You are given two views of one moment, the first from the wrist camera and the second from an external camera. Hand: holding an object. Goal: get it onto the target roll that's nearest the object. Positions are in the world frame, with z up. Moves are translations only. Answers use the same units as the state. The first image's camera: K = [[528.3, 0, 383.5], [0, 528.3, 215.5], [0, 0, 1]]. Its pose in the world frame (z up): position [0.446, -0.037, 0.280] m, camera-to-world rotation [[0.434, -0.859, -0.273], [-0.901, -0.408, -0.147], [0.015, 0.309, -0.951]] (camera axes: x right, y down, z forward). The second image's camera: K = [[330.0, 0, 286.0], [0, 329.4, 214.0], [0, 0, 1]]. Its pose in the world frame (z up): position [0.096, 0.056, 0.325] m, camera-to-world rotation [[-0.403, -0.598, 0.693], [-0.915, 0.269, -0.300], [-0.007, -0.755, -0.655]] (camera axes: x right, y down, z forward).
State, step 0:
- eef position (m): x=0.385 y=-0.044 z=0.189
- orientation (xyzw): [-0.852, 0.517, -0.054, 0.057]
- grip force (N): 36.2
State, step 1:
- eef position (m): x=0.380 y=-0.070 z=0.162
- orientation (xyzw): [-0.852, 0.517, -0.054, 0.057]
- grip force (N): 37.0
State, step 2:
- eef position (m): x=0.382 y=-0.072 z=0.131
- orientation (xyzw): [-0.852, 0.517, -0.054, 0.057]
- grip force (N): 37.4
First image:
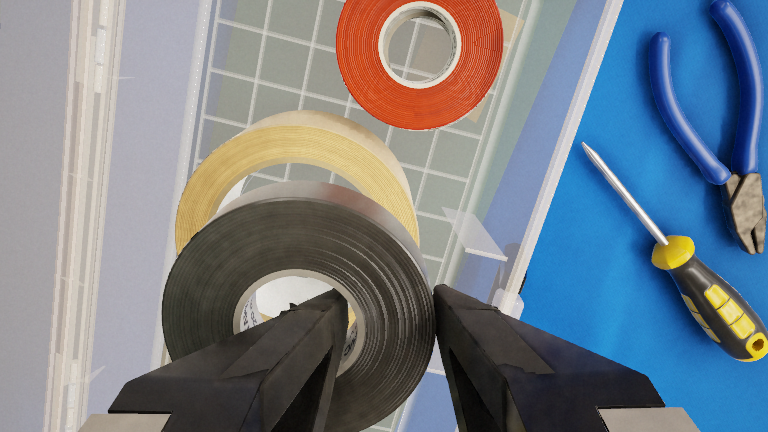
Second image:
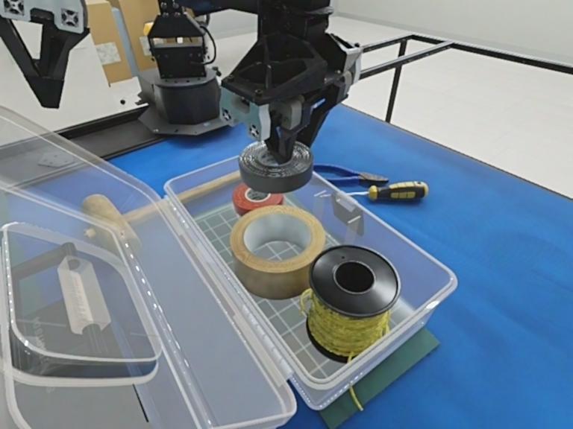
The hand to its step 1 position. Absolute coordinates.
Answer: x=0.380 y=-0.070 z=0.162

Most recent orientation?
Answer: [-0.852, 0.517, -0.054, 0.057]
